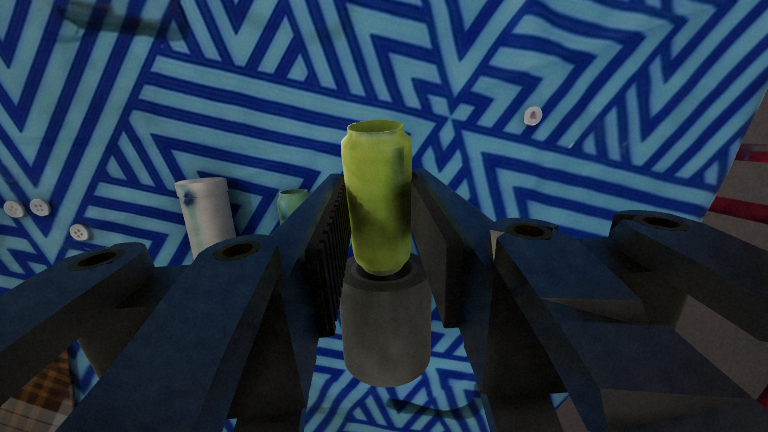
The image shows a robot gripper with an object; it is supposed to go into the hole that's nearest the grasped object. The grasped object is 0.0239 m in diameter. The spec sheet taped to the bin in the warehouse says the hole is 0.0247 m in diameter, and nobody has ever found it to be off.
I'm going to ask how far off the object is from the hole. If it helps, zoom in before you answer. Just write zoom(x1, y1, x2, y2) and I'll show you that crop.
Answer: zoom(270, 40, 540, 310)
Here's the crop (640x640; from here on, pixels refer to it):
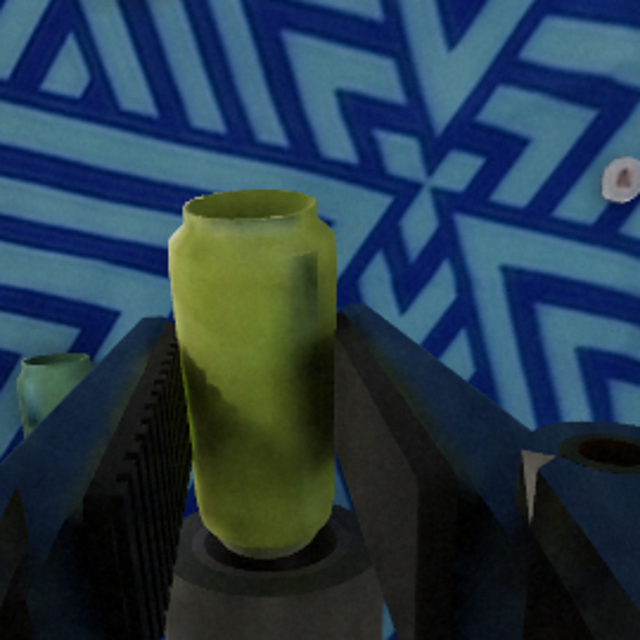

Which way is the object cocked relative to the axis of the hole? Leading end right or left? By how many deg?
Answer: Right, 1°

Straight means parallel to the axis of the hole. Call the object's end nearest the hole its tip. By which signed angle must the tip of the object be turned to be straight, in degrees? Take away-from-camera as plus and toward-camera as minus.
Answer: -15°

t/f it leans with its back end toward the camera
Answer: true

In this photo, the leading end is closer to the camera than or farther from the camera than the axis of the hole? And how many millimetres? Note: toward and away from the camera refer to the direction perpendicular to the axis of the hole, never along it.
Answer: Closer, 2.5 mm

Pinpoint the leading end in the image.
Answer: [266, 523]

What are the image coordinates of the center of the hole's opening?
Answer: [271, 538]

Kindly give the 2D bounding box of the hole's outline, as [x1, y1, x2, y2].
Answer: [204, 511, 337, 571]

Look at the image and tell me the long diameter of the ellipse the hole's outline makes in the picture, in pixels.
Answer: 134 px

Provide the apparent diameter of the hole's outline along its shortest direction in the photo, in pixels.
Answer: 60 px

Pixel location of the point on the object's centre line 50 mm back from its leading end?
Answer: [252, 247]

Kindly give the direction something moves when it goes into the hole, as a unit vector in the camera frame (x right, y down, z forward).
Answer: [0.03, 0.96, 0.27]

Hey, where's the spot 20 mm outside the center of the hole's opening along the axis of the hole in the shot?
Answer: [267, 435]

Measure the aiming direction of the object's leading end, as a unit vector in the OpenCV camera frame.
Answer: [0.04, 0.86, 0.51]

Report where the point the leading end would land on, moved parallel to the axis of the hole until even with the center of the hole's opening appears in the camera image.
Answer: [267, 545]
